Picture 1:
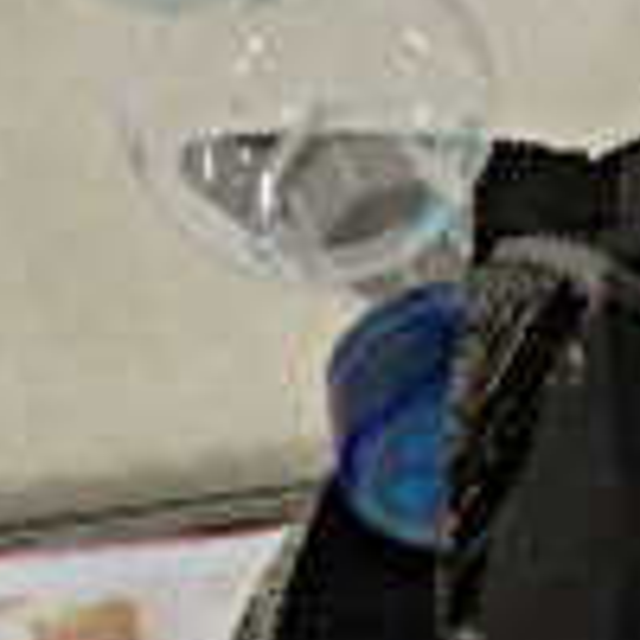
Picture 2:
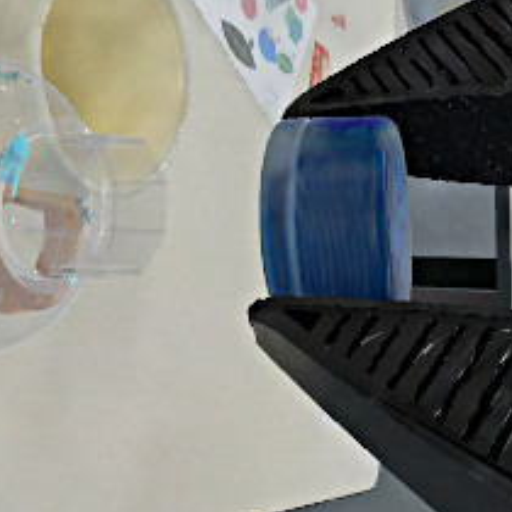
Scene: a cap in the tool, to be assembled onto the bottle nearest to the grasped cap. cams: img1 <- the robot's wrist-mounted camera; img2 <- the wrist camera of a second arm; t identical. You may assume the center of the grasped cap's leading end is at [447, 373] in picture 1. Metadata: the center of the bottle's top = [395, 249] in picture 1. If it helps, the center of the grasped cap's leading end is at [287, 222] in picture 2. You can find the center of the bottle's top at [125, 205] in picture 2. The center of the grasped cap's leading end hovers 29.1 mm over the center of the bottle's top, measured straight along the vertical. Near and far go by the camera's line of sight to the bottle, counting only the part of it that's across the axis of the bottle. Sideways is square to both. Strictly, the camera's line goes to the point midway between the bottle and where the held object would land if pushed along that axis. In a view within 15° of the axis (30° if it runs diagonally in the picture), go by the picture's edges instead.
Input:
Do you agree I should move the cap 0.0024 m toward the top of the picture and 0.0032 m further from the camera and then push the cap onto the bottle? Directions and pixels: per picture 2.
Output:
No. That move goes the wrong way. Swing the cap's rear end 12.5° nearer to the camera, pivoting on its leading end. Move the cap 0.0024 m toward the top of the picture and 0.0032 m nearer to the camera. Then push it straight on.
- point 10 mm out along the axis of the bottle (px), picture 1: [419, 291]
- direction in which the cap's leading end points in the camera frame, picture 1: [-0.11, -0.70, 0.71]
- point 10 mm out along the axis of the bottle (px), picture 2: [173, 205]
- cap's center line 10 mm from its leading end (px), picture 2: [354, 221]
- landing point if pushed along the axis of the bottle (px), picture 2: [136, 219]
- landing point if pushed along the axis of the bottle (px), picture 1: [373, 241]
